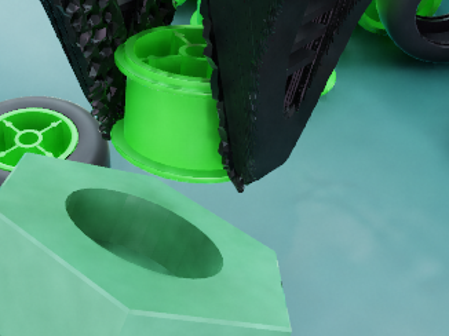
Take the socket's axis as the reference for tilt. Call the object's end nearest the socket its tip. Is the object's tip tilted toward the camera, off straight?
No.
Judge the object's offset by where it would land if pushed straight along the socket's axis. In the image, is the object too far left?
No
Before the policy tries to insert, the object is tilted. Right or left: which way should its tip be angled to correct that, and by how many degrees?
Left, 15 degrees
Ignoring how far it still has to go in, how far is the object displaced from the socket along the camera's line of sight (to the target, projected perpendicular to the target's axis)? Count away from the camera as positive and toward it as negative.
+4 mm
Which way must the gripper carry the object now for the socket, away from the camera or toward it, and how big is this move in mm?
Toward the camera, 4 mm.
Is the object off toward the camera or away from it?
away
